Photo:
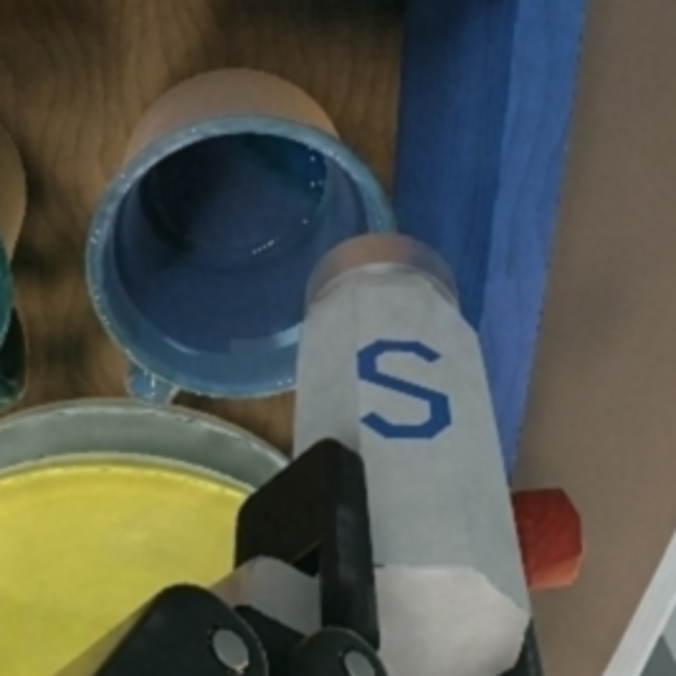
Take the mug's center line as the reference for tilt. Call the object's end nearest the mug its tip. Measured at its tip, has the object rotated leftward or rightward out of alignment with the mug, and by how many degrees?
Rightward, 8°
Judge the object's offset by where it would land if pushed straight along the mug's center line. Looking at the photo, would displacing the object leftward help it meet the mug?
Yes
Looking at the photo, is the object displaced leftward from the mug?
No
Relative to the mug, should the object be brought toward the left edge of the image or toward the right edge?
It should be brought toward the left edge.
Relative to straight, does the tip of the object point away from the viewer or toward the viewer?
toward
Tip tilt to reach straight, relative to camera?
3° away from the camera.
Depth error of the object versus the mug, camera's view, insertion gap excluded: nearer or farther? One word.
nearer
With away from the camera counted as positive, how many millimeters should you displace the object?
2 mm
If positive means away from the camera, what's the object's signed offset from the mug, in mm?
-2 mm
